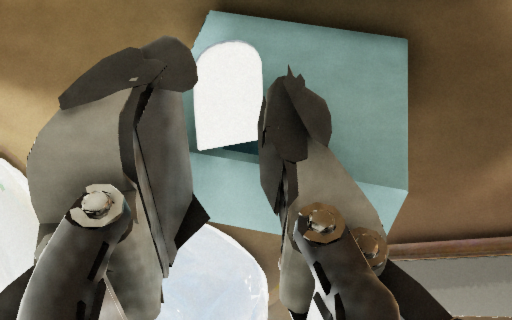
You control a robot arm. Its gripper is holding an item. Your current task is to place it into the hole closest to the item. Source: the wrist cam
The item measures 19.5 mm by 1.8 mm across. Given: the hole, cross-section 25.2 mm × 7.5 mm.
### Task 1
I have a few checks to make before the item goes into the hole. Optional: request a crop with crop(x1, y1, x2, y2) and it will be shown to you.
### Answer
crop(160, 0, 380, 220)
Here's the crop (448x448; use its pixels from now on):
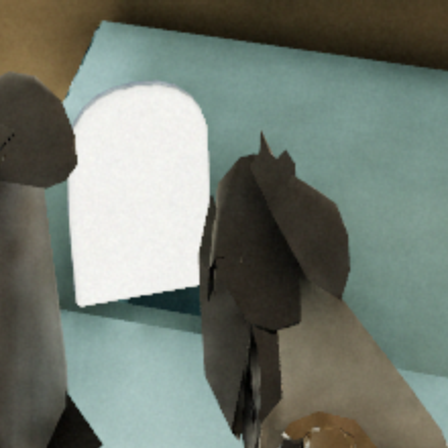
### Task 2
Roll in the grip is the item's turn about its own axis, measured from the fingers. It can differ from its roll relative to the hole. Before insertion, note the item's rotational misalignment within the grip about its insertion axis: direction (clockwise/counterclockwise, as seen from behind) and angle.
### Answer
Counterclockwise, 14°
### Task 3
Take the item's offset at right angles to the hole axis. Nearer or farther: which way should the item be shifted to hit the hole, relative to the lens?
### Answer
Farther
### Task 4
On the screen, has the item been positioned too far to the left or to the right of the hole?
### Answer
It has been positioned too far to the left.
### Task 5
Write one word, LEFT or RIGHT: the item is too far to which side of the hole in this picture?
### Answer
LEFT
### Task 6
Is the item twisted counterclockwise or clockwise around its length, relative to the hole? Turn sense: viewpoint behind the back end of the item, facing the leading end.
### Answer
counterclockwise
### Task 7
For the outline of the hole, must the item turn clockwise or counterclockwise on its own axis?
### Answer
clockwise
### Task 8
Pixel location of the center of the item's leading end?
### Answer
[141, 291]
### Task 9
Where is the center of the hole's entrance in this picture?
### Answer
[198, 296]
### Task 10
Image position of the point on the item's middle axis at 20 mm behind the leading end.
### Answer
[139, 191]
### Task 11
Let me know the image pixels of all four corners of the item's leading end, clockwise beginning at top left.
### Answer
[75, 298], [203, 276], [206, 284], [78, 308]
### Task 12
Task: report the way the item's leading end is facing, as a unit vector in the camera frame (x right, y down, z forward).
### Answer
[-0.03, 0.64, 0.77]
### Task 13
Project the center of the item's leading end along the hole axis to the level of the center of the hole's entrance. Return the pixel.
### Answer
[141, 298]
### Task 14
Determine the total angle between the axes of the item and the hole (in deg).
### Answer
1
